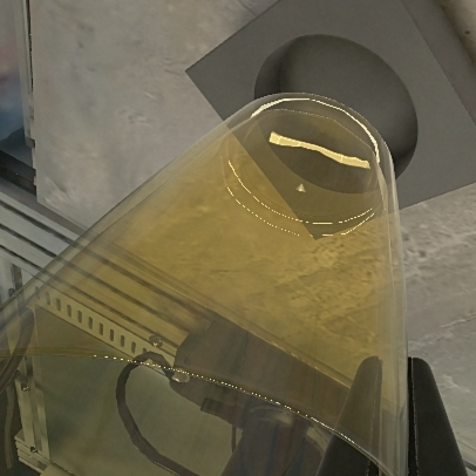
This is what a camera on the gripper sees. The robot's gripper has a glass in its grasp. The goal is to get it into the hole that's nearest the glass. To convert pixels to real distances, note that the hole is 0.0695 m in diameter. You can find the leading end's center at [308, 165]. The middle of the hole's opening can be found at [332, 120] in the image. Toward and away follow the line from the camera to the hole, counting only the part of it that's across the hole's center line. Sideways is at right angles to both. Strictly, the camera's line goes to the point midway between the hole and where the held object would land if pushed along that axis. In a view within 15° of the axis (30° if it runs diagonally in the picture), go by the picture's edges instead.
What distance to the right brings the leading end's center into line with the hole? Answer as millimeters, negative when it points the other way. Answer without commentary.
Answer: -4.7

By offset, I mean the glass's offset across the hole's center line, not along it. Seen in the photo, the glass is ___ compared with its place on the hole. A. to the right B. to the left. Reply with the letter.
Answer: A

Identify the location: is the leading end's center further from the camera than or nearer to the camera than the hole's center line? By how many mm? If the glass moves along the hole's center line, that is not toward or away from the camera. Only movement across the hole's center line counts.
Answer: further, 5.8 mm

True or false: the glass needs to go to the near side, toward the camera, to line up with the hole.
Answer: True

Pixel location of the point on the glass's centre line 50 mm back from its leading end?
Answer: [257, 285]

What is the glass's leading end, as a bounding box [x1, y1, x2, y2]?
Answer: [224, 90, 393, 227]

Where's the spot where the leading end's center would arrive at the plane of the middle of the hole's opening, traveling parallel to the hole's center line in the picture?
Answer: [333, 137]
